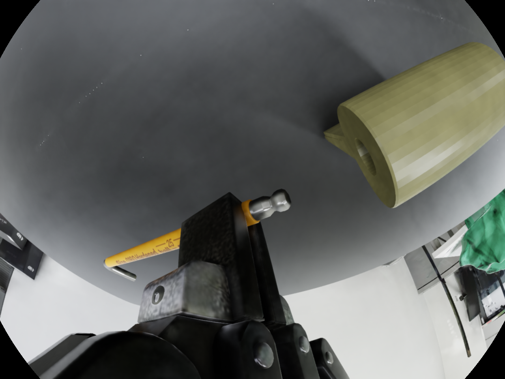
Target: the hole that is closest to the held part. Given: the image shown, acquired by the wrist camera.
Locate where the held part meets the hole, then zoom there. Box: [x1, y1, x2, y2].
[250, 70, 430, 250]
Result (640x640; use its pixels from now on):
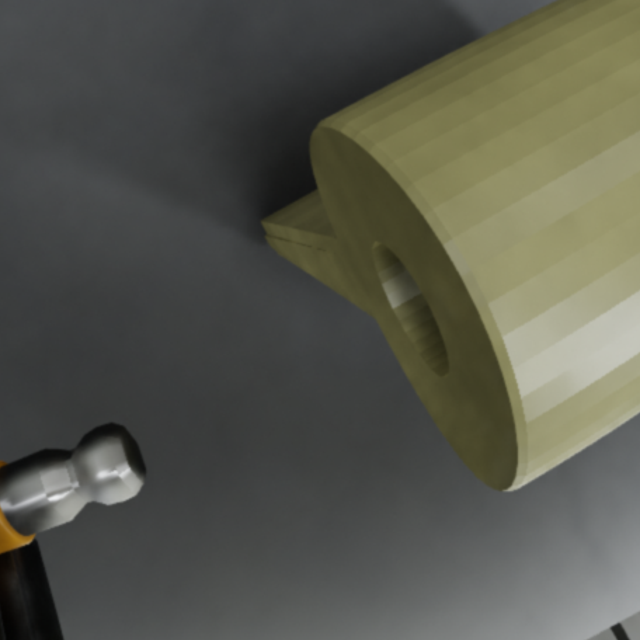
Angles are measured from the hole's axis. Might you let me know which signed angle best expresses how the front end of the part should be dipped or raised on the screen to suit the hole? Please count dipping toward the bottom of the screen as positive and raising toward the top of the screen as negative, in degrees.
-5°
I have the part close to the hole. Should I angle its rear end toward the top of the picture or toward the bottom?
Bottom
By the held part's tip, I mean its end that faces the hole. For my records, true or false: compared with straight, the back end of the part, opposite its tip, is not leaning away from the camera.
False
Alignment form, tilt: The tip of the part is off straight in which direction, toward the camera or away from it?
The tip is off straight by 4° toward the camera.
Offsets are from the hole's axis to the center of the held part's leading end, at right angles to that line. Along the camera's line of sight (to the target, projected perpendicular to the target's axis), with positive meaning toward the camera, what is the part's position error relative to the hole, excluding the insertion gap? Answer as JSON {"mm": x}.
{"mm": -3.3}
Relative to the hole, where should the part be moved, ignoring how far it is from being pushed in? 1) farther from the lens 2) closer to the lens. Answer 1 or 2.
2
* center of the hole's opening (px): (410, 309)
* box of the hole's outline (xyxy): [372, 242, 449, 377]
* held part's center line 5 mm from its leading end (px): (80, 475)
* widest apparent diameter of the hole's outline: 152 px
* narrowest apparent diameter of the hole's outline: 33 px
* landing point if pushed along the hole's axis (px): (400, 311)
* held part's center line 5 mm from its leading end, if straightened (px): (81, 481)
